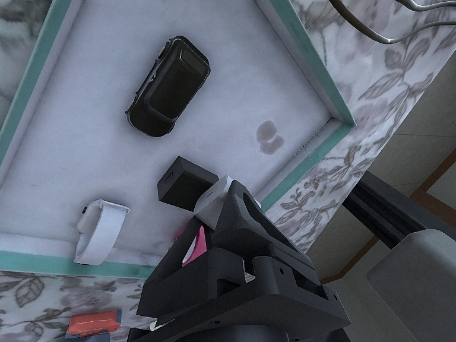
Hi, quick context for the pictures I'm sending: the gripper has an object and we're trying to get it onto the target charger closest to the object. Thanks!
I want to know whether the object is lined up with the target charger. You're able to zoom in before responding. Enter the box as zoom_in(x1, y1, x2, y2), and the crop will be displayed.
zoom_in(120, 100, 300, 280)
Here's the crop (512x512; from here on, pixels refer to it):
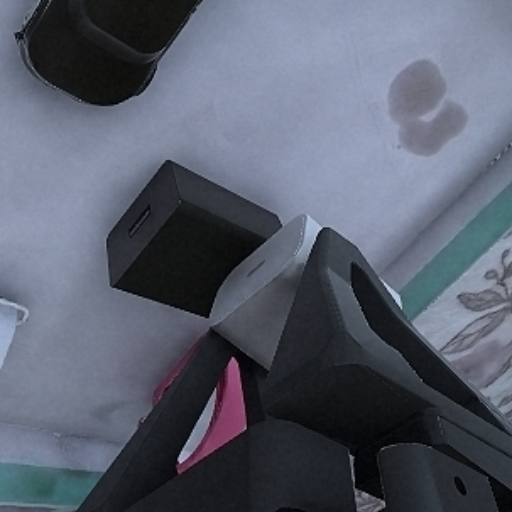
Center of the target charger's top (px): (208, 273)
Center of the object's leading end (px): (309, 281)
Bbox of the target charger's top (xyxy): [110, 203, 297, 328]
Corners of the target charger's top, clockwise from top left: (180, 203), (297, 259), (231, 328), (110, 288)
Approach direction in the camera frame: [-0.33, -0.57, 0.75]
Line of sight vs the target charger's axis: 44 degrees
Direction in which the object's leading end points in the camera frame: [0.07, -0.48, 0.87]
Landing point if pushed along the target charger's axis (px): (293, 249)
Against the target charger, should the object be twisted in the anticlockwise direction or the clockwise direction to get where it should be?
anticlockwise
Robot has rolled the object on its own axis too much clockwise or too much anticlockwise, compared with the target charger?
clockwise
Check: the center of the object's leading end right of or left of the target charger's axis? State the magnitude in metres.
Right, 0.0309 m
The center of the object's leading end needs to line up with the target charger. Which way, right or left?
Left
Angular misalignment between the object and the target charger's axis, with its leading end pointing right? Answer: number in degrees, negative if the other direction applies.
21
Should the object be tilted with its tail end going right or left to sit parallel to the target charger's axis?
Right
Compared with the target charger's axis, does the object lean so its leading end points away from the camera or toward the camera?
Away
